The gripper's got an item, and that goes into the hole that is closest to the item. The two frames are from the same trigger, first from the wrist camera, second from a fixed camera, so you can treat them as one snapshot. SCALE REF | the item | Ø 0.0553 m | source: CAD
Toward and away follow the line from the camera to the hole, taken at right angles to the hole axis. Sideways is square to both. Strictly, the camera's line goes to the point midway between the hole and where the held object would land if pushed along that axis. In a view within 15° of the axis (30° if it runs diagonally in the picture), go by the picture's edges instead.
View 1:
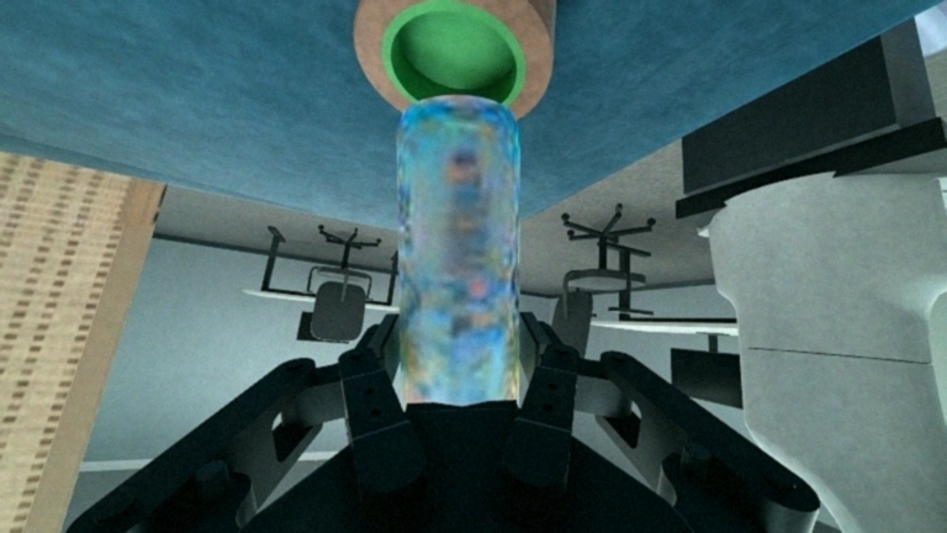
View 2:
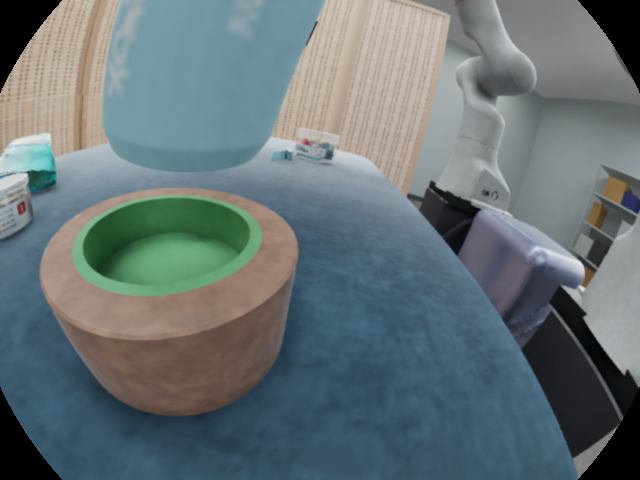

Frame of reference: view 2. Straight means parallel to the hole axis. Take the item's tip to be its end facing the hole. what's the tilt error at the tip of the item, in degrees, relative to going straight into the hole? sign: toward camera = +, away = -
-15°

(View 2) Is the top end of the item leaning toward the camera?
Yes

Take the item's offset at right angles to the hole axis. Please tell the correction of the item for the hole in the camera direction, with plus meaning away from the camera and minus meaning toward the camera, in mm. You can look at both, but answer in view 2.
-4 mm

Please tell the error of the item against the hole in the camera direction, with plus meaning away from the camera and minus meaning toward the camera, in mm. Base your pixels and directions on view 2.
+4 mm

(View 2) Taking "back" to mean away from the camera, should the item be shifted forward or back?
forward

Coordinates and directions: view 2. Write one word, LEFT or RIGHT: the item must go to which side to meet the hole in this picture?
LEFT

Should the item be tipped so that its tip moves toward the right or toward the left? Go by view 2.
Its tip should move toward the right.

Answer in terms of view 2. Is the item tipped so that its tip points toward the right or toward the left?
Its tip points toward the left.

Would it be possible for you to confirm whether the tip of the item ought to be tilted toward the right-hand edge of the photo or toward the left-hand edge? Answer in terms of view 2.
It ought to be tilted toward the right-hand edge.
